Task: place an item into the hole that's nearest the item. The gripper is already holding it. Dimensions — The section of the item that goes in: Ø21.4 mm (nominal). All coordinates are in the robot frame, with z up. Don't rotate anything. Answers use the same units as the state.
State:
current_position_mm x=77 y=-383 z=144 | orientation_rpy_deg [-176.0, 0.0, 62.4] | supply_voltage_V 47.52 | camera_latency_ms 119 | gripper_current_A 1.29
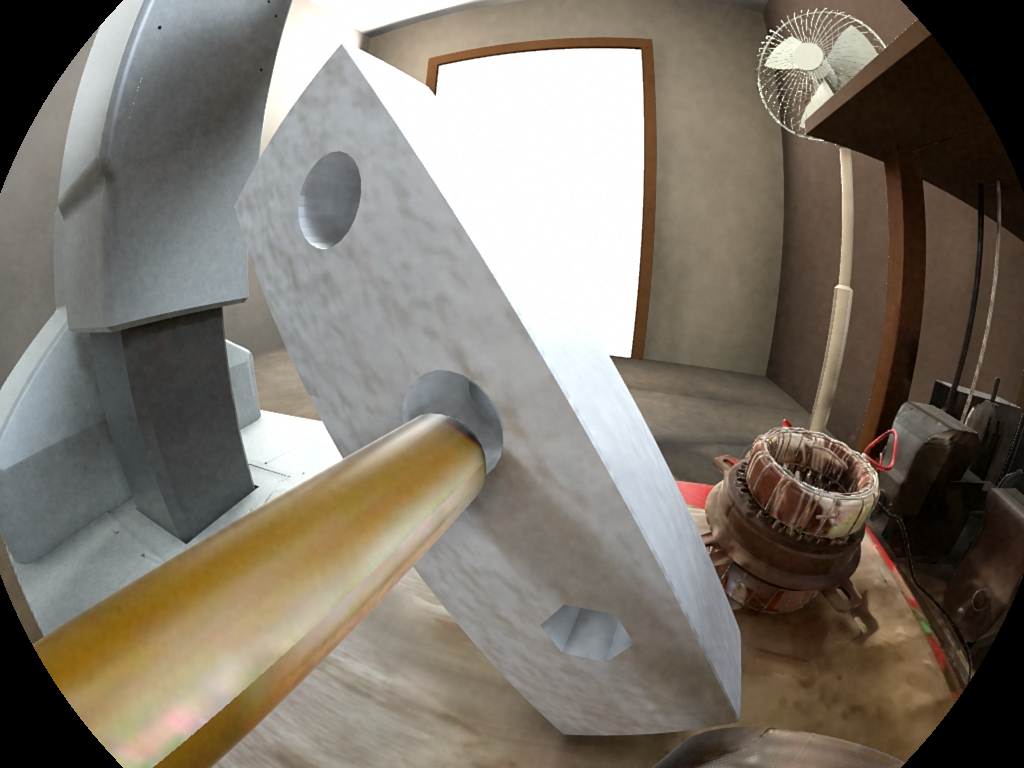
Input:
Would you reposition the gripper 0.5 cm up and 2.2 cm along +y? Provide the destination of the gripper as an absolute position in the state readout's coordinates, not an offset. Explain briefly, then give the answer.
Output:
Now at x=77 y=-383 z=144
Move by x=0 y=22 z=5
x: 77 + 0 = 77
y: -383 + 22 = -361
z: 144 + 5 = 149
Final answer: x=77 y=-361 z=149
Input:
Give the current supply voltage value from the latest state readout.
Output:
47.52 V
